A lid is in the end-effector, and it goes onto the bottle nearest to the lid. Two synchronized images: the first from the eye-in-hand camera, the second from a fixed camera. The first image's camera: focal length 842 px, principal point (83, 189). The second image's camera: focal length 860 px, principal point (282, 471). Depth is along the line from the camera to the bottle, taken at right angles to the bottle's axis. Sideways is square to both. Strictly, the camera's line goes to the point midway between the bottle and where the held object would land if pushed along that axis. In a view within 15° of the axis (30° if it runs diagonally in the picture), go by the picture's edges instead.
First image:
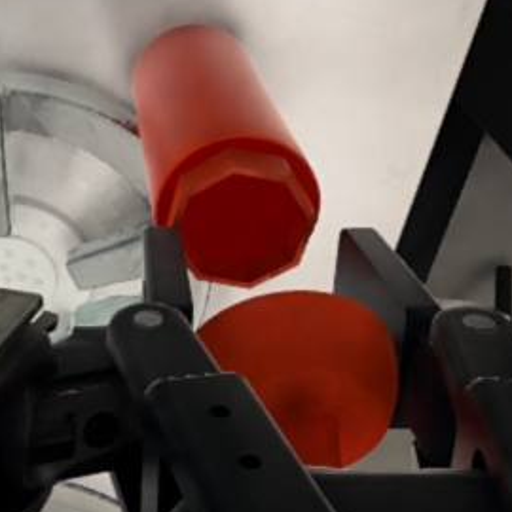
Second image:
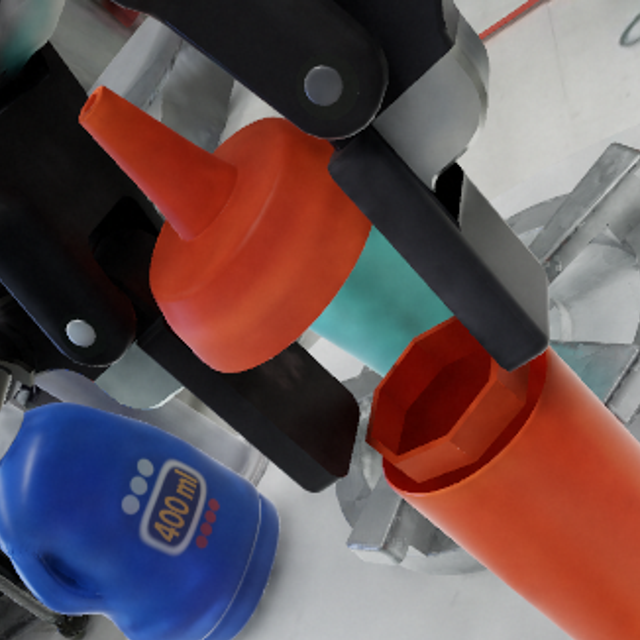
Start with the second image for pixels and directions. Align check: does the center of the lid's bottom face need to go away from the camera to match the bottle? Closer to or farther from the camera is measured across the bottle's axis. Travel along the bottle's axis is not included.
yes
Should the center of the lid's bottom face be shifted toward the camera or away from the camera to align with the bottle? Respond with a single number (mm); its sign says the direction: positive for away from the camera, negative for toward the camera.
5.2
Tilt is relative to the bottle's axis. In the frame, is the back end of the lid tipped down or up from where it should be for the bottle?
down
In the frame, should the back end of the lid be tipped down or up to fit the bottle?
up
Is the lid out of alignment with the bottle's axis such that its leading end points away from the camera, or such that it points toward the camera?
away
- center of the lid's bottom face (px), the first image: (283, 365)
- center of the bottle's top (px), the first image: (241, 230)
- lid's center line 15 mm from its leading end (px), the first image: (300, 441)
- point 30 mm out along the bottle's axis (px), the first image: (263, 327)
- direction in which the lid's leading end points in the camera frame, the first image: [0.01, -0.61, 0.79]
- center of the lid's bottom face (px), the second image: (283, 261)
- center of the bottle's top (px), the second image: (429, 385)
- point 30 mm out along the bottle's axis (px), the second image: (294, 275)
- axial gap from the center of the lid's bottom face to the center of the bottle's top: 34.6 mm
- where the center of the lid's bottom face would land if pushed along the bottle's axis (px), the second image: (445, 393)
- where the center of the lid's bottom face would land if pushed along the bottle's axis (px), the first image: (254, 248)
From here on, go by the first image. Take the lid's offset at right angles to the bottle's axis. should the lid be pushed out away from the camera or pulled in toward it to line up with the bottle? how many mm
pulled in toward the camera, 4.9 mm
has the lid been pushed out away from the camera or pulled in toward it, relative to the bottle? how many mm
pushed out away from the camera, 4.9 mm
